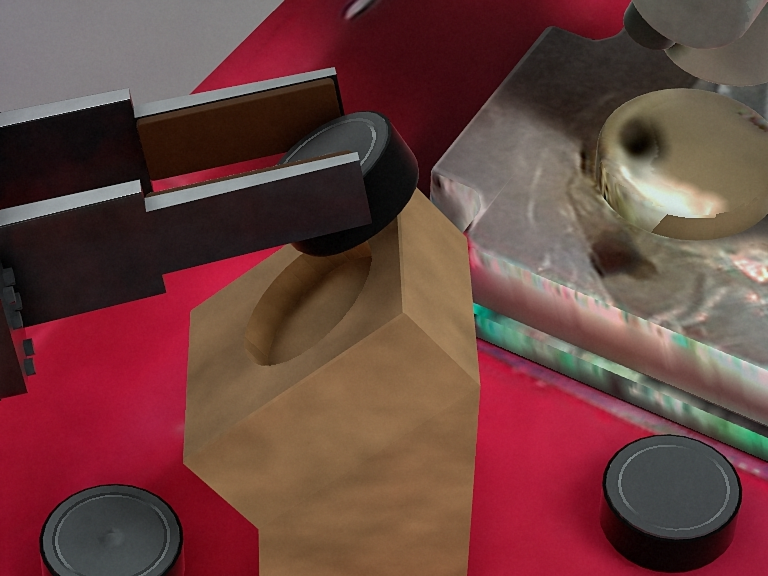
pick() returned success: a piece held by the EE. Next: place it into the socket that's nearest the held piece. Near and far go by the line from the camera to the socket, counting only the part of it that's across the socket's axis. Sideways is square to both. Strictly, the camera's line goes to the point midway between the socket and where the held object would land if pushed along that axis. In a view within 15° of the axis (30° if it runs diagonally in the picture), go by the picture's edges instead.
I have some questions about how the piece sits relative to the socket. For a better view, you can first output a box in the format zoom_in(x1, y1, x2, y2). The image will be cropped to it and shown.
zoom_in(210, 0, 680, 470)
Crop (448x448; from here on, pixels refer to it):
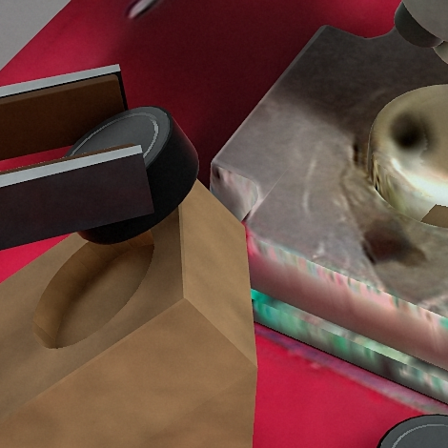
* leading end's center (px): [140, 196]
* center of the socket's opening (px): [92, 285]
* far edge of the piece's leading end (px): [115, 173]
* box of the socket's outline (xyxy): [32, 223, 153, 348]
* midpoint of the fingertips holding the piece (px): [131, 137]
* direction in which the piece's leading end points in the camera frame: [0.52, 0.70, 0.49]
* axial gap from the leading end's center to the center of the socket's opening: 10 mm
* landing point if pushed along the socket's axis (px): [166, 222]

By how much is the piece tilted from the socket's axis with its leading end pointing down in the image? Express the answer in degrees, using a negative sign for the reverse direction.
8.0

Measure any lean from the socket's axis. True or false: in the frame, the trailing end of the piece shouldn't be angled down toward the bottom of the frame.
False

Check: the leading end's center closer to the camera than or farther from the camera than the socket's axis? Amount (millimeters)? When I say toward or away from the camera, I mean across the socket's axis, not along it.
closer, 5 mm

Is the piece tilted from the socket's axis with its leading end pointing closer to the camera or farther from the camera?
farther

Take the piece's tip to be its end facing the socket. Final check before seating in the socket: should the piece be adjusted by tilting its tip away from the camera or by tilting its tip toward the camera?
It should be adjusted by tilting its tip 1.6° toward the camera.

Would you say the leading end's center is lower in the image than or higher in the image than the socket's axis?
higher

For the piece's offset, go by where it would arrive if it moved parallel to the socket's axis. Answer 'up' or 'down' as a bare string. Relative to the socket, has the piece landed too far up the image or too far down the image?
up
